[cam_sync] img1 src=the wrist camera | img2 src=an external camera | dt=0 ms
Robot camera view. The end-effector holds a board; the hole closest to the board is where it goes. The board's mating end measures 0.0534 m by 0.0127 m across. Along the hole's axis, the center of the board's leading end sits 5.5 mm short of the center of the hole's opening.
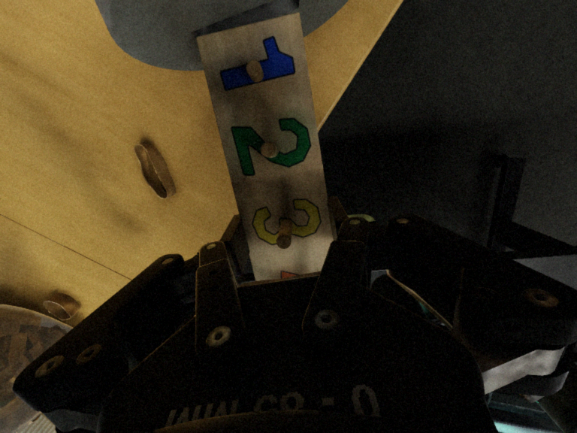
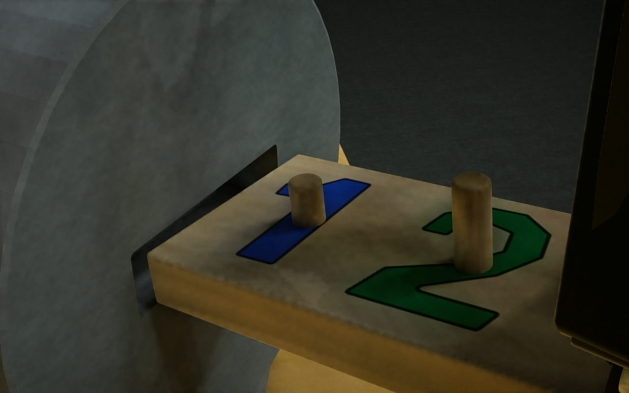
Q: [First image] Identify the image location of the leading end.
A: [248, 30]
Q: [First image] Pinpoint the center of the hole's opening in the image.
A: [246, 19]
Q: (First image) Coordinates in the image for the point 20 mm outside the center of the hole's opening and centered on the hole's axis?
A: [258, 62]
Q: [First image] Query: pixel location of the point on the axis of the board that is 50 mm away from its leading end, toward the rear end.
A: [268, 130]
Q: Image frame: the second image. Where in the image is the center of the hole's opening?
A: [213, 223]
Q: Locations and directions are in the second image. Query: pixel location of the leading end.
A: [231, 222]
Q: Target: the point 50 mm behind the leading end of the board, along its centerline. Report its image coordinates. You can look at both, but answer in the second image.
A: [420, 276]
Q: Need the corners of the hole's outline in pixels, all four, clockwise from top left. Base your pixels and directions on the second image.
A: [130, 255], [276, 143], [279, 198], [140, 318]
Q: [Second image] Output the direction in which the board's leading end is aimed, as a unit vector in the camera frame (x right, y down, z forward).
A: [-0.81, -0.20, 0.56]
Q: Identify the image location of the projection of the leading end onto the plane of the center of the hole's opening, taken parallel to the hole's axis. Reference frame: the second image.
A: [212, 216]
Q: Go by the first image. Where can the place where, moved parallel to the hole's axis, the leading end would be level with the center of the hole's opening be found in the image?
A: [245, 18]
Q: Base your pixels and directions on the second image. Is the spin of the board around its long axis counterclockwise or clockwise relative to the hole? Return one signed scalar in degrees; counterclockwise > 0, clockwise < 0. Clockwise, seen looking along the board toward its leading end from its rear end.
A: -0.2
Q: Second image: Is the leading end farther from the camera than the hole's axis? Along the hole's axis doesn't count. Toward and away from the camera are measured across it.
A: No
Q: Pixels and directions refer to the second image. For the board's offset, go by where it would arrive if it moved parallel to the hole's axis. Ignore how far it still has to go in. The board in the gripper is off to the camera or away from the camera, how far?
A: To the camera, 2 mm.
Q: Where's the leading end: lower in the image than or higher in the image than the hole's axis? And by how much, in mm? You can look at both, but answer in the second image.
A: Higher, 1 mm
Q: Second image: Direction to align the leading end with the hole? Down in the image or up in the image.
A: Down
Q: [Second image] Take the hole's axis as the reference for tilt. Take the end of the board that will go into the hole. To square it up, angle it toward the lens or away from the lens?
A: Toward the lens
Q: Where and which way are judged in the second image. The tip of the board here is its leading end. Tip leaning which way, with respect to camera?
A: Away from the camera.
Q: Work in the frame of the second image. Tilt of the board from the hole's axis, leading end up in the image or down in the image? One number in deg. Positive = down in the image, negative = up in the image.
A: 0.5
